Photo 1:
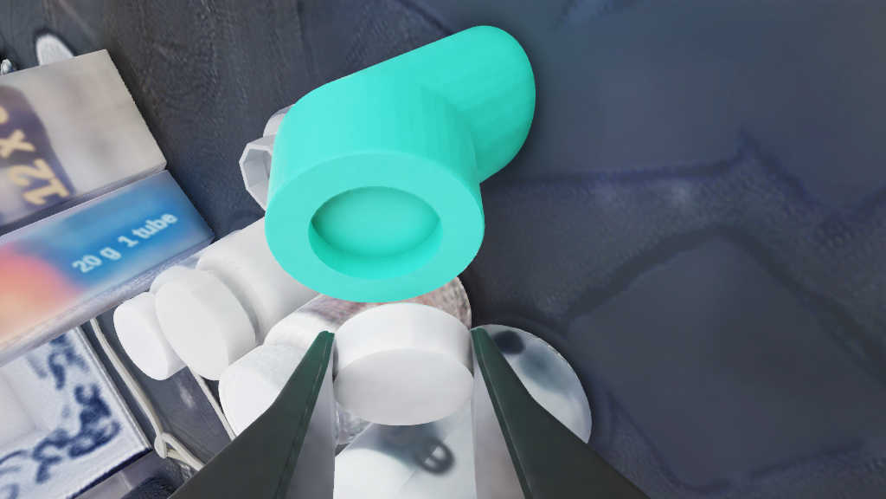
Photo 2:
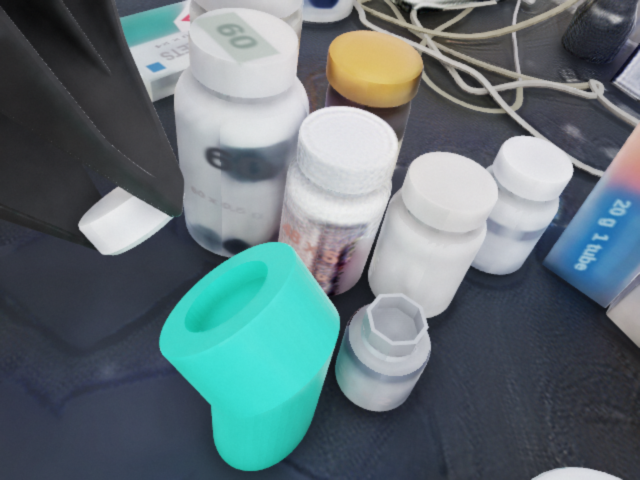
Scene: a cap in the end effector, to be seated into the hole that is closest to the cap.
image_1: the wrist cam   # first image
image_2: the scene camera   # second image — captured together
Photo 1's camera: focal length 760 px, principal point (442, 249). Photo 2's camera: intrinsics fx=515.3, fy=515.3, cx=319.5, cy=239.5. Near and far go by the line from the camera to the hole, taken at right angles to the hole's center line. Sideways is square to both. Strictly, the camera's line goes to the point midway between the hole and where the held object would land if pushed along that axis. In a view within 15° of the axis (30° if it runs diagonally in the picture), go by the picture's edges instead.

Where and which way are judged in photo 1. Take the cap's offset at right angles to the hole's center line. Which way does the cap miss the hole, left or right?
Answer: right
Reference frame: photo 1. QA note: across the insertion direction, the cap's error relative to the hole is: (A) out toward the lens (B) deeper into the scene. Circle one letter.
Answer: A
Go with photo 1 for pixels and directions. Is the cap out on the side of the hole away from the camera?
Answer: No
